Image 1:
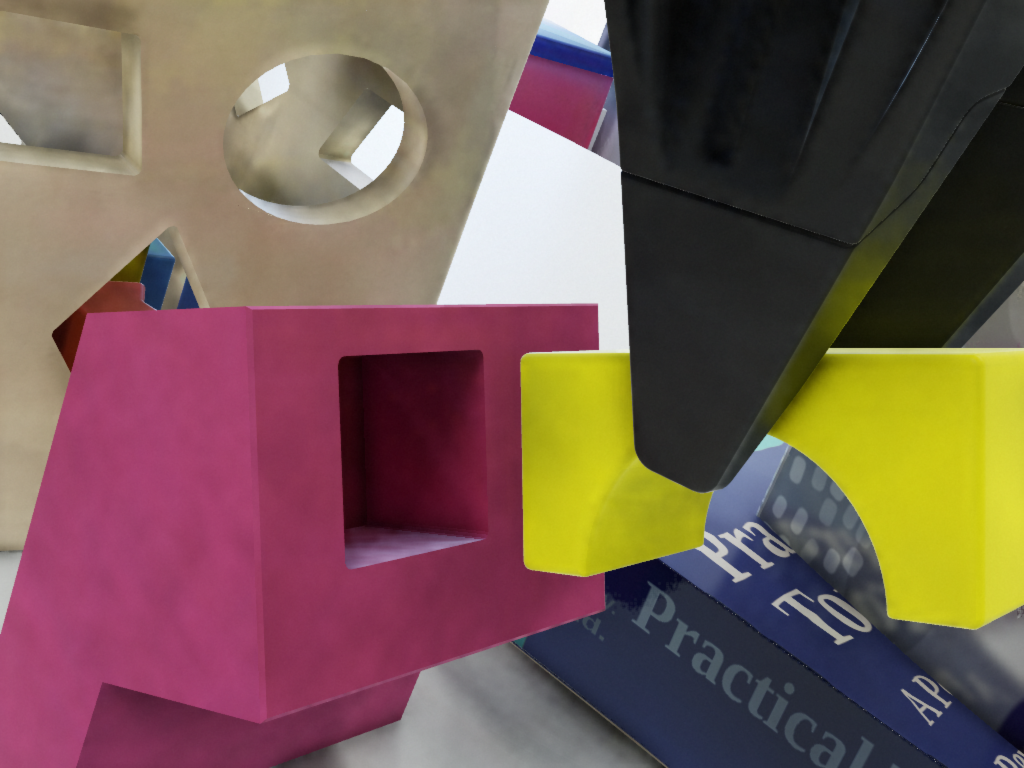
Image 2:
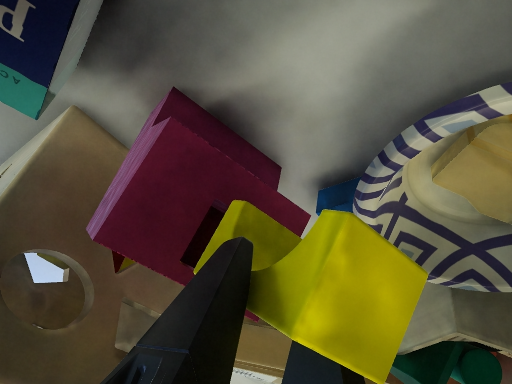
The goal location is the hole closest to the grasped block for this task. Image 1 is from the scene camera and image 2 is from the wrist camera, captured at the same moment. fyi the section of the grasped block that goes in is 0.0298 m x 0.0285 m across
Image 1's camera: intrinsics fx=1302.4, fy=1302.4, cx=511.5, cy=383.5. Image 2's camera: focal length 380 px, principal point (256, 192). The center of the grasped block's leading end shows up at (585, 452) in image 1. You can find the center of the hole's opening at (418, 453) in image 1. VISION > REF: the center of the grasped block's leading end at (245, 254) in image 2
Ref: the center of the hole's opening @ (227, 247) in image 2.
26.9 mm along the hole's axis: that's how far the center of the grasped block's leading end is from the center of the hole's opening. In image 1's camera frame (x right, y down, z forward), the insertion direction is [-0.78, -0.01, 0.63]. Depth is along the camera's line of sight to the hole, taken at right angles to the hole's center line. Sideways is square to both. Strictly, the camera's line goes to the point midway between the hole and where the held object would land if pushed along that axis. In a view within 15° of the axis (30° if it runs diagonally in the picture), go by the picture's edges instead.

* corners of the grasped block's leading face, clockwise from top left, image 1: (516, 352), (644, 348), (645, 539), (519, 570)
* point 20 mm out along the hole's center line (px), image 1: (523, 459)
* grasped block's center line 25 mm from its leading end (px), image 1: (745, 463)
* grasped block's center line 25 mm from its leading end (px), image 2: (283, 269)
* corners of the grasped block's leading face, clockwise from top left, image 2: (232, 198), (292, 239), (257, 308), (190, 272)
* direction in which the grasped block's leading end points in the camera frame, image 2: [-0.47, -0.03, 0.88]
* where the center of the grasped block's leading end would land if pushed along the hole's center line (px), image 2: (216, 243)
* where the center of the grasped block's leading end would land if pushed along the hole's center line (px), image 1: (441, 445)

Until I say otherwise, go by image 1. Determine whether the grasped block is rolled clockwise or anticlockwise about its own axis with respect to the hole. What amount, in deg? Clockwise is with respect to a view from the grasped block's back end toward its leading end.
1° clockwise

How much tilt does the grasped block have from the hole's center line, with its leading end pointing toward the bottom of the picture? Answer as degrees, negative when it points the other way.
-1

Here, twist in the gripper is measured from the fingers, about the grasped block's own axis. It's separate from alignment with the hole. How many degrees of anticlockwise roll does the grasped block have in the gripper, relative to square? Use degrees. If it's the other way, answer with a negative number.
0

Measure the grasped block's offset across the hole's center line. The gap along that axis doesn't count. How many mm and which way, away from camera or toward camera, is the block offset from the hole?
5.0 mm away from the camera.

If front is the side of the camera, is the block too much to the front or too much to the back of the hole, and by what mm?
Too much to the back, 5.0 mm.
